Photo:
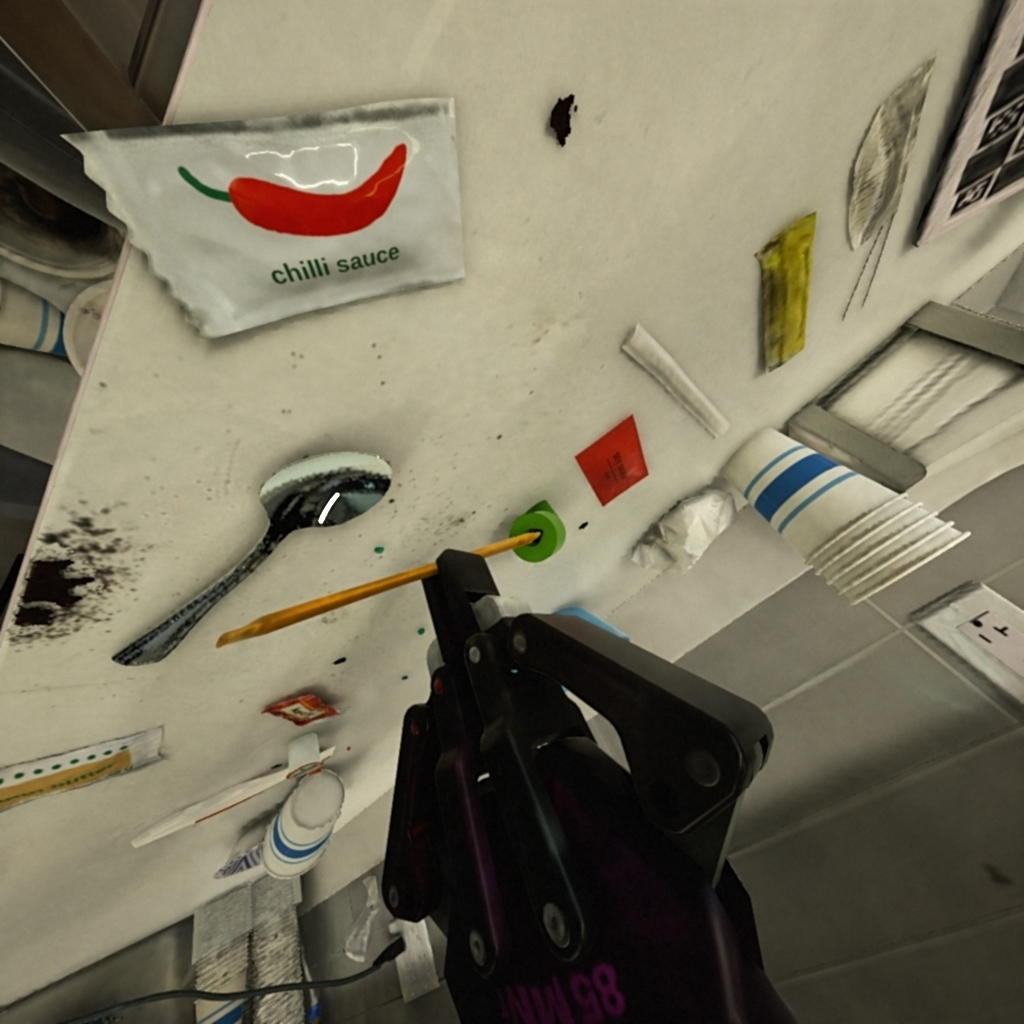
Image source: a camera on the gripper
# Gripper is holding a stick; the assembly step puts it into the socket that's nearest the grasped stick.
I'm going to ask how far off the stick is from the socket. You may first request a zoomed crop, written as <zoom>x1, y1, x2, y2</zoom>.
<zoom>490, 490, 590, 590</zoom>
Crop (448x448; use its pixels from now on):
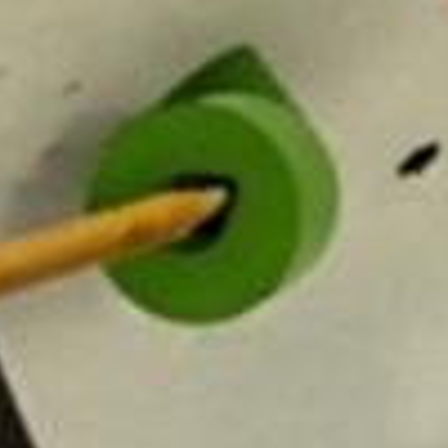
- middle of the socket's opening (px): (190, 213)
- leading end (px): (200, 206)
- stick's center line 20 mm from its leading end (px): (133, 228)
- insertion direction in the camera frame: [0.34, -0.03, 0.94]
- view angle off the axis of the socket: 17°
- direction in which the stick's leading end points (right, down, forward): [0.48, -0.08, 0.87]
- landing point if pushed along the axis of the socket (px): (220, 199)

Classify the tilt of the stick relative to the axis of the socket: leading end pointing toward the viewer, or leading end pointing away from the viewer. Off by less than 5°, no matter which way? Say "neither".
toward

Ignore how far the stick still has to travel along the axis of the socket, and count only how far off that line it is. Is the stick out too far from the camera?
No

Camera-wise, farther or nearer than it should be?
Nearer
